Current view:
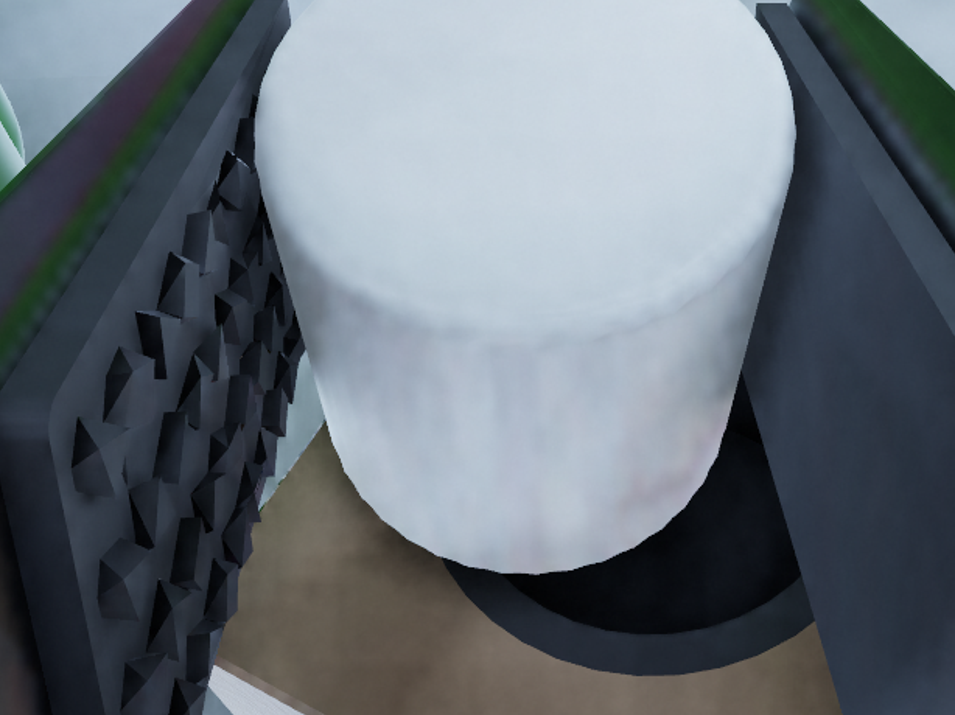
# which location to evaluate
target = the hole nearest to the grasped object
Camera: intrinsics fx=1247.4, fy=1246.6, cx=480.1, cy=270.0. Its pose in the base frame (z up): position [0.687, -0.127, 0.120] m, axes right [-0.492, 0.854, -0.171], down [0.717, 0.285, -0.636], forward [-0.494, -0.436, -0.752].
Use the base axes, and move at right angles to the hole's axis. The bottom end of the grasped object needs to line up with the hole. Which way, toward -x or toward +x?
-x
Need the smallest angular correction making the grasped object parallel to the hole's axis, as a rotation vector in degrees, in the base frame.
[10, -2, 0]
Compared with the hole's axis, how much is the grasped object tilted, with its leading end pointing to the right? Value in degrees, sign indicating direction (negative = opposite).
-7
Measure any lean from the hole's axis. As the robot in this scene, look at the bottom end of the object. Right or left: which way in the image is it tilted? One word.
left
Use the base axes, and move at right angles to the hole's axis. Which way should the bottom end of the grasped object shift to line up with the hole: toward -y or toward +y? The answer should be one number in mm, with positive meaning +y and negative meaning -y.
7
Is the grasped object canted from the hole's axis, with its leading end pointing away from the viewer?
yes
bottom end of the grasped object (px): (526, 386)
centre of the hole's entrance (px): (648, 449)
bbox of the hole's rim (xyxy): [458, 297, 850, 633]
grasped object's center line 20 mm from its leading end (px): (524, 240)
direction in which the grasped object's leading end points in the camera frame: [0.04, 0.55, 0.84]
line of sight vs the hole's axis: 32°
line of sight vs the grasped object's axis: 28°
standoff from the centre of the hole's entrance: 11 mm
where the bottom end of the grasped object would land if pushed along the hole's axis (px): (545, 461)
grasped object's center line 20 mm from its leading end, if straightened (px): (481, 212)
